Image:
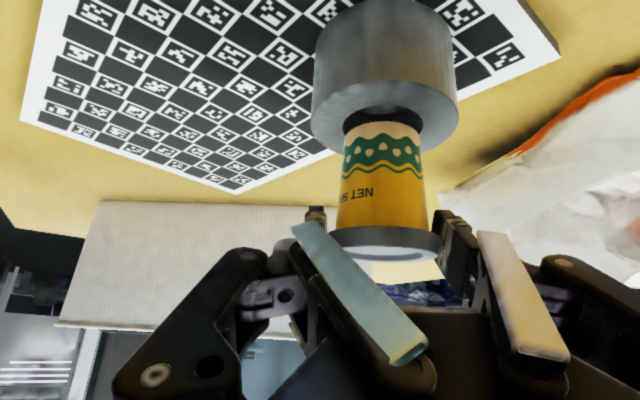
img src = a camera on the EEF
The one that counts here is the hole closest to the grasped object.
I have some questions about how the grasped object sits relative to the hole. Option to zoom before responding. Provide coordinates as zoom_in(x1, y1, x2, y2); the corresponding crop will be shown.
zoom_in(280, 70, 490, 280)
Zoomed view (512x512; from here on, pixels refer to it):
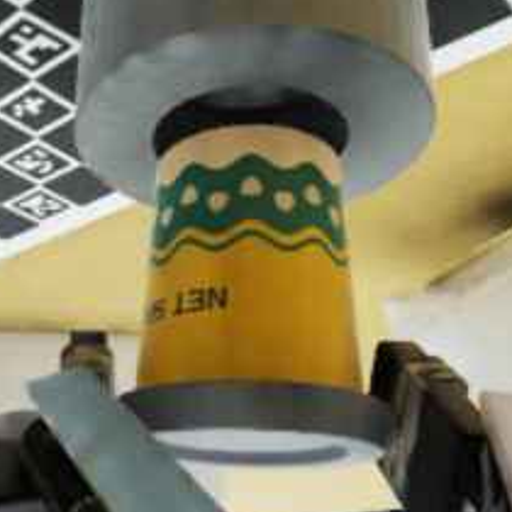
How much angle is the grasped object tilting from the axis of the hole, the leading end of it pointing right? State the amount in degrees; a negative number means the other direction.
0.3
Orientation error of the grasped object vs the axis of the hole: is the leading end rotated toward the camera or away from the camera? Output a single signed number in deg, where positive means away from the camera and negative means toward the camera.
-3.5
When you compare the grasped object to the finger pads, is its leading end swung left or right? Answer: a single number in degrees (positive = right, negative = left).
1.8
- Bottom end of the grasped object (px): [246, 167]
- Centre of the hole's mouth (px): [248, 142]
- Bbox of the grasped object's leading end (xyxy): [157, 123, 339, 204]
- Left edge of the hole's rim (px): [152, 146]
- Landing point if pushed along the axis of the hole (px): [246, 141]
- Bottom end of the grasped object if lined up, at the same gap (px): [248, 168]
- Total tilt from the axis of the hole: 3.5°
